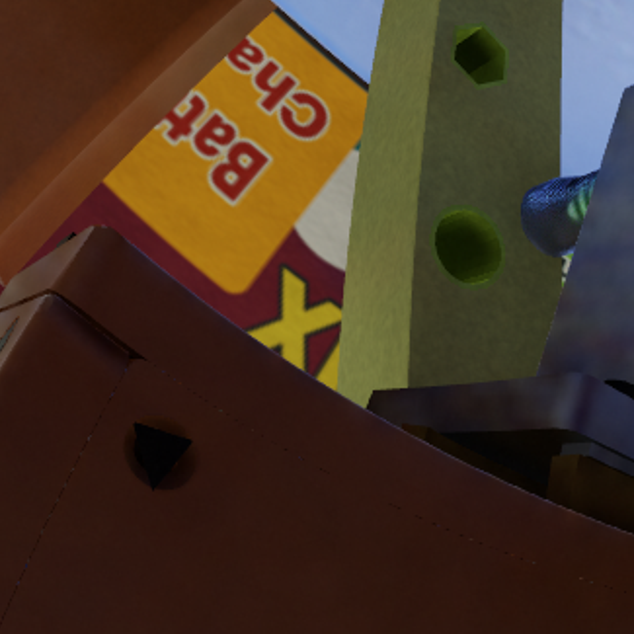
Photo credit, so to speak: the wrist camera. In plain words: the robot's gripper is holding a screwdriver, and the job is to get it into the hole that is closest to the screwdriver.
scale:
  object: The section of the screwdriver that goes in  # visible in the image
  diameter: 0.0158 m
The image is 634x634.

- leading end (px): (539, 224)
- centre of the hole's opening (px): (468, 246)
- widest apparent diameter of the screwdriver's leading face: 63 px
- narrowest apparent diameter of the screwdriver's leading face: 42 px
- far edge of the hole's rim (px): (497, 236)
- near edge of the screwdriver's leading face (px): (518, 232)
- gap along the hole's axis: 23.3 mm
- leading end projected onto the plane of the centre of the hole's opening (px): (479, 245)
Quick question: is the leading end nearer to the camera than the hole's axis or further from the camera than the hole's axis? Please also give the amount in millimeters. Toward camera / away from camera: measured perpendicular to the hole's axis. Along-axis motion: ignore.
further, 2.9 mm
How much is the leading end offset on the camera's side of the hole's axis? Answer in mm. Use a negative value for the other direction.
-2.9
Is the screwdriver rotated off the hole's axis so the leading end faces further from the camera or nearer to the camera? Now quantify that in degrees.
nearer, 8 degrees
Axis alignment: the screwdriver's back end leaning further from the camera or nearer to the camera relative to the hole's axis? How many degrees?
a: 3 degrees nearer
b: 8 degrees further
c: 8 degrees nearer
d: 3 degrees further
b
